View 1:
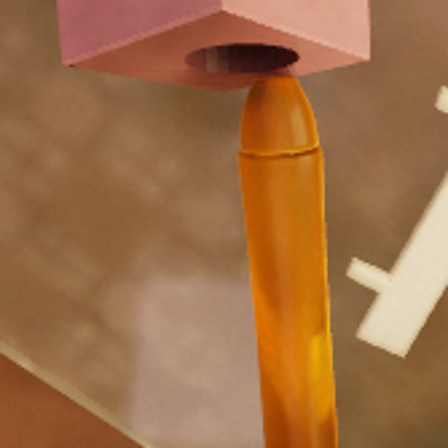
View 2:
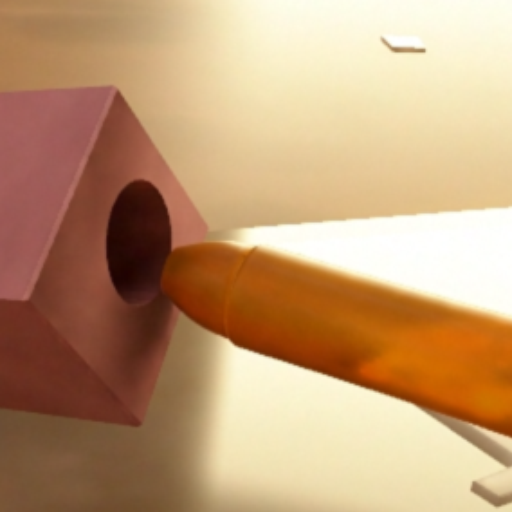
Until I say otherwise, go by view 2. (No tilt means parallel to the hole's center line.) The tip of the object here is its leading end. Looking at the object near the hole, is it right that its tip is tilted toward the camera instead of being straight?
Yes
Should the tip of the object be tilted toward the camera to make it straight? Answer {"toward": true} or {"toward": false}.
{"toward": false}
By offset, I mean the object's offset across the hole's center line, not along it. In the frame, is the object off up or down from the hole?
down
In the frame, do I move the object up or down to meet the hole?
up
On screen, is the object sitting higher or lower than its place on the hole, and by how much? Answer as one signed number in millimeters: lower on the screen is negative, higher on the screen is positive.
-3 mm
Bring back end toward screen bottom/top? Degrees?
Toward screen top, 13.4°
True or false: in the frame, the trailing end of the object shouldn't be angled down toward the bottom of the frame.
True
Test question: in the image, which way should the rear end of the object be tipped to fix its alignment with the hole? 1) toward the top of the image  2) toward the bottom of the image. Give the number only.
1
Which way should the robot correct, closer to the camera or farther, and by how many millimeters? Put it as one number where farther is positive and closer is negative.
-6 mm
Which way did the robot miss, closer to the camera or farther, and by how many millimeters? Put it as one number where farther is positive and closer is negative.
+6 mm
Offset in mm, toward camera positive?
-6 mm
